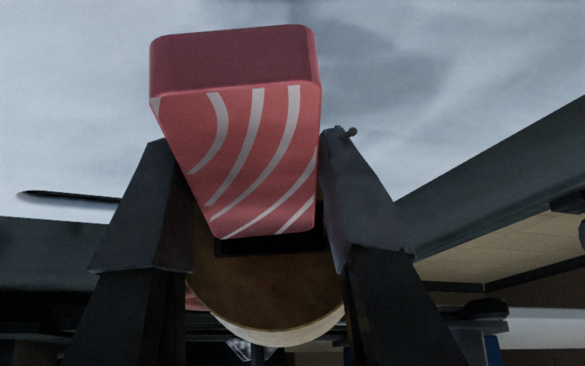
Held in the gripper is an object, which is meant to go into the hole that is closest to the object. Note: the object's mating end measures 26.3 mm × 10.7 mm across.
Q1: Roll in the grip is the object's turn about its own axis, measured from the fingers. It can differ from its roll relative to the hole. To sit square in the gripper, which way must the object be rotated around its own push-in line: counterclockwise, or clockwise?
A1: It must be rotated clockwise, by 1.9 degrees.
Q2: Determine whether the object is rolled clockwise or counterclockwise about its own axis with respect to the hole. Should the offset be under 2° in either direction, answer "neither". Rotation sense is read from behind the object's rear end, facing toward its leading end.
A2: Counterclockwise
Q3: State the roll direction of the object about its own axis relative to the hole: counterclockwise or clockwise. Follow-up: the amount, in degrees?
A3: Counterclockwise, 2.6°
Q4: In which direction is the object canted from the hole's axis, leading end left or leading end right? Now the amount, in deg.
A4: Left, 0.3°
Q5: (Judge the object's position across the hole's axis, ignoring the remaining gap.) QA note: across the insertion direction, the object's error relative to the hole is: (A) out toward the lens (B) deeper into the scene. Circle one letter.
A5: B
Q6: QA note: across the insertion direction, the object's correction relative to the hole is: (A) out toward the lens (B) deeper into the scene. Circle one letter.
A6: A
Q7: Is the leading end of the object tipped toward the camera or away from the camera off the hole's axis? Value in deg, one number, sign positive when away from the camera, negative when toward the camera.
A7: -1.0
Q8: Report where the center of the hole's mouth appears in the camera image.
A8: (273, 228)
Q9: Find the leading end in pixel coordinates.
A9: (263, 217)
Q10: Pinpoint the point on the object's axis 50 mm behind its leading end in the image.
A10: (246, 132)
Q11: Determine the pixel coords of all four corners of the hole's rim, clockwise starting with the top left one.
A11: (220, 208), (324, 203), (327, 249), (220, 254)
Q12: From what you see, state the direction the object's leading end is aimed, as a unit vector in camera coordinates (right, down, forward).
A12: [0.02, 0.37, 0.93]
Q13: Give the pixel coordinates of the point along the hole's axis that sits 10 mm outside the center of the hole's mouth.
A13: (271, 217)
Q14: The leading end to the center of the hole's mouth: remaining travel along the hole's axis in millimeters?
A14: 3 mm
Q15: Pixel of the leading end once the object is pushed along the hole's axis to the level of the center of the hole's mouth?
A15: (264, 220)
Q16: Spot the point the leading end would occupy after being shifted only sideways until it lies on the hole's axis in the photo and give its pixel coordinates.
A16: (272, 225)
